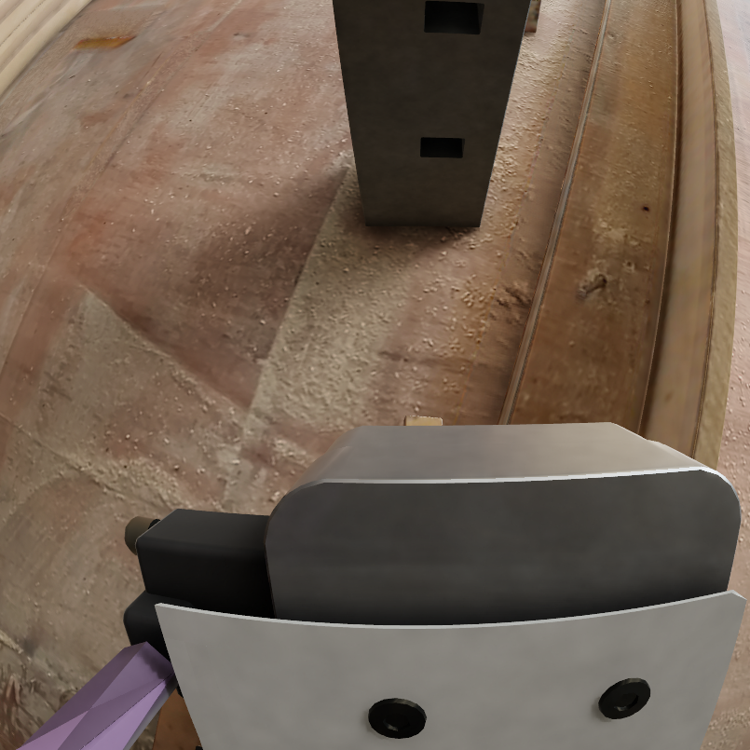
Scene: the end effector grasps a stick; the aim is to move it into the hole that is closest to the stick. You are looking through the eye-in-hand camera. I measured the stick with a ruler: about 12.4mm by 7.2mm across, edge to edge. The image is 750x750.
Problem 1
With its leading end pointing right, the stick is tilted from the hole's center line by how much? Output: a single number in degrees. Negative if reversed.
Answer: 0

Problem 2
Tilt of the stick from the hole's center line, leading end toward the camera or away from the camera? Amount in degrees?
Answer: Away, 1°

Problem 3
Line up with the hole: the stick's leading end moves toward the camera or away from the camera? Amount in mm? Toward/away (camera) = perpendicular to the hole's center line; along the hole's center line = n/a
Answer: Toward, 11 mm

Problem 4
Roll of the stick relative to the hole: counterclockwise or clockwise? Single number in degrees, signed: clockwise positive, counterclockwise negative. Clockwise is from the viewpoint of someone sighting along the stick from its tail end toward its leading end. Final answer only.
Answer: 6
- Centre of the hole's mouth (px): x=442, y=147
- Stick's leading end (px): x=422, y=417
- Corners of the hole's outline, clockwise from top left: x=420, y=137, x=465, y=138, x=462, y=158, x=420, y=157
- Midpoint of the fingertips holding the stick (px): x=424, y=537
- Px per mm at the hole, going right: 2.5
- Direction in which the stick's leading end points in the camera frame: [-0.02, -0.96, 0.28]
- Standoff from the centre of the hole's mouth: 106 mm
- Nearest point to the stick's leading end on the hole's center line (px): x=444, y=411
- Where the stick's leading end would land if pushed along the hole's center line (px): x=424, y=164
